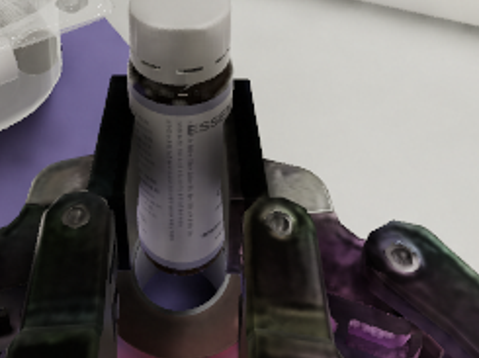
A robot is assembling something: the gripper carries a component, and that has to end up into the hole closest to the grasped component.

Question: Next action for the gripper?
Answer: Shift the component 1.7 mm to the far side. Then push it straight in.
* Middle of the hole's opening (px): (180, 262)
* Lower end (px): (181, 236)
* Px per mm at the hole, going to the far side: 3.3
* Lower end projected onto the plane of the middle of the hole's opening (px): (181, 268)
